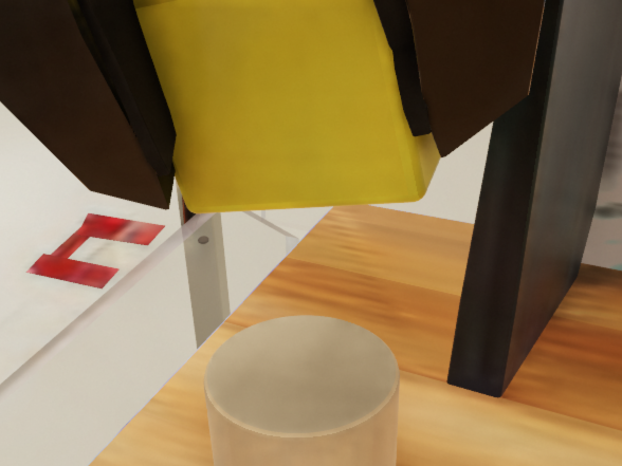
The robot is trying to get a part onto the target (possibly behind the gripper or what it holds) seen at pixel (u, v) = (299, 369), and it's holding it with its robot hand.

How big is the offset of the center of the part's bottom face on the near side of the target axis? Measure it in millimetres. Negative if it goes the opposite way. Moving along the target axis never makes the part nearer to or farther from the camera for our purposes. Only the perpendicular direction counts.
1
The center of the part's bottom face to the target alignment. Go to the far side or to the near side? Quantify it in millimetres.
1 mm to the far side
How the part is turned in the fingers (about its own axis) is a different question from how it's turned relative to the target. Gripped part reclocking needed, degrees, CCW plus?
+13°
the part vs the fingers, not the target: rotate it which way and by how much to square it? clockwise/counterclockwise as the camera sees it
counterclockwise, 13°
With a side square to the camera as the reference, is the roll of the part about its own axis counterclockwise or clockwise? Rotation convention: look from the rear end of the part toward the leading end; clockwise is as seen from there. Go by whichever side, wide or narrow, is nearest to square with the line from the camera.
clockwise
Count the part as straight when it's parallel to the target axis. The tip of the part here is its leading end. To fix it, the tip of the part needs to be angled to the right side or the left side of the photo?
It needs to be angled to the left side.
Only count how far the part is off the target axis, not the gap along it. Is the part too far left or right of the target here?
right
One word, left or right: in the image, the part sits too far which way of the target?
right
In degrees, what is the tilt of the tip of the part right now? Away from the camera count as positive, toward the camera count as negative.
+3°
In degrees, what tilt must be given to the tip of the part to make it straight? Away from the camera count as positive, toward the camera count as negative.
-3°
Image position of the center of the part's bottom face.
(336, 139)
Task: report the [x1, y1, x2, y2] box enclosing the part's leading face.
[186, 58, 487, 219]
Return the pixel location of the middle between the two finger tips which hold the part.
(304, 111)
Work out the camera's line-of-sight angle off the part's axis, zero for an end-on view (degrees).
61
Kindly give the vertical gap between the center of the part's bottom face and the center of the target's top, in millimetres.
37
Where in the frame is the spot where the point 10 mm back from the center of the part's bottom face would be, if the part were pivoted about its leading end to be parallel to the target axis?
(335, 60)
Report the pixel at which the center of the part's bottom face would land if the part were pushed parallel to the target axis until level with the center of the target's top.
(338, 370)
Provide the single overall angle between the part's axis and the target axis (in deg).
13
